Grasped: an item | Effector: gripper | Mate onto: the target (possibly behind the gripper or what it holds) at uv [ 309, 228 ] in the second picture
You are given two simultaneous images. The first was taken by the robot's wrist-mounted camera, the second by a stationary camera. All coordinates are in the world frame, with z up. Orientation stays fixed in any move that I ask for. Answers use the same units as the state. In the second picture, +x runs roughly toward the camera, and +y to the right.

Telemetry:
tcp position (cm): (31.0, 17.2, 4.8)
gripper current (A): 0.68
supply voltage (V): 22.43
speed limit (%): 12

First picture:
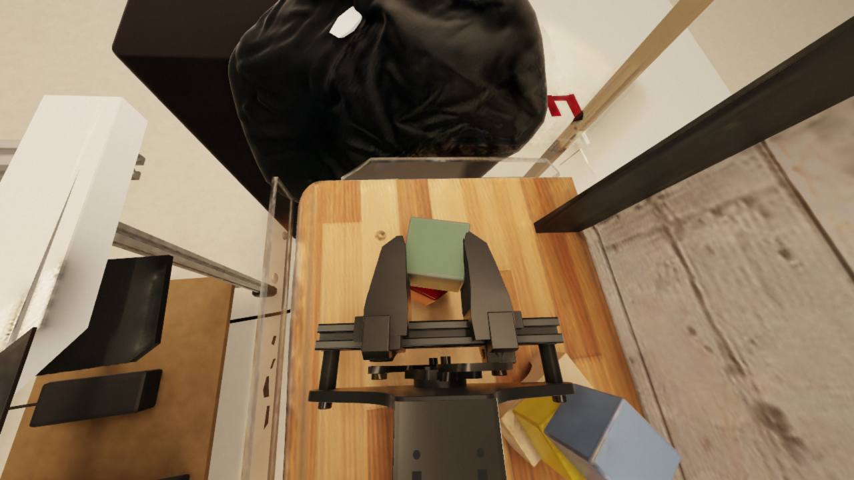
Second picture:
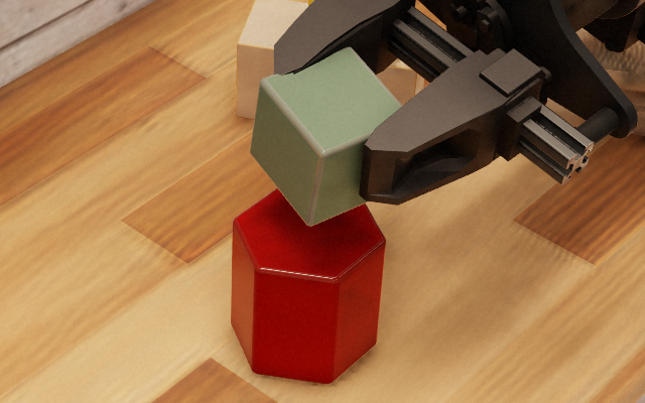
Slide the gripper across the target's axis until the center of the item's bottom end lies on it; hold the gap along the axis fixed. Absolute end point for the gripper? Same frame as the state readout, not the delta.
(31.2, 16.9, 4.8)
